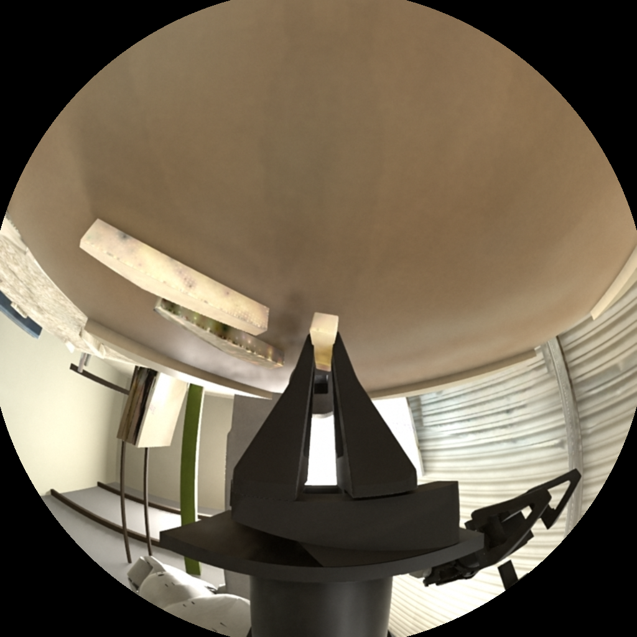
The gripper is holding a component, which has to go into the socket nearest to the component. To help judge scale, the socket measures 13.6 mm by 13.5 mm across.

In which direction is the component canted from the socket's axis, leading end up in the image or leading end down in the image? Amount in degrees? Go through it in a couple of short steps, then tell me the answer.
Leading end at (325, 363)
30 mm back along its center line: (325, 340)
If it were straight, that would be at (325, 343)
The difference has a component of 3.1 px up in the image
At about 1.87 px/mm, that's 3.1 / 1.87 = 1.7 mm
Its rear end leans asin(1.7 / 30) = 3° that way, so its leading end points down in the image
Answer: down, 3°
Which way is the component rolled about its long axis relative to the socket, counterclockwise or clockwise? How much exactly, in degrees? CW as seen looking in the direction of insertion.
clockwise, 12°
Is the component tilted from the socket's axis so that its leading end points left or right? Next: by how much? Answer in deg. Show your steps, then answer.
Leading end at (325, 363)
30 mm back along its center line: (325, 340)
If it were straight, that would be at (325, 343)
The difference has a component of 0.6 px left
At about 2.05 px/mm, that's 0.6 / 2.05 = 0.3 mm
Its rear end leans asin(0.3 / 30) = 1° that way, so its leading end points right
Answer: right, 1°
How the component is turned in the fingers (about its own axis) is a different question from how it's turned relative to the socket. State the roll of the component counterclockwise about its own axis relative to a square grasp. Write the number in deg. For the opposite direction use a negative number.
-12
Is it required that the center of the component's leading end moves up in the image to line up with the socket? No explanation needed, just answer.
no
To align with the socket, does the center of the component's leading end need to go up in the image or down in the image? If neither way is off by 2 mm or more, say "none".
down
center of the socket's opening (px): (318, 384)
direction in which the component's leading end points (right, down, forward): [0.03, 0.55, 0.84]
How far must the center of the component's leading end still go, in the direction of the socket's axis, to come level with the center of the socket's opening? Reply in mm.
Hard to tell when looking along the axis: about 18 to 35 mm. A side view would help.
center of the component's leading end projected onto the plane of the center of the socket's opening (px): (324, 373)
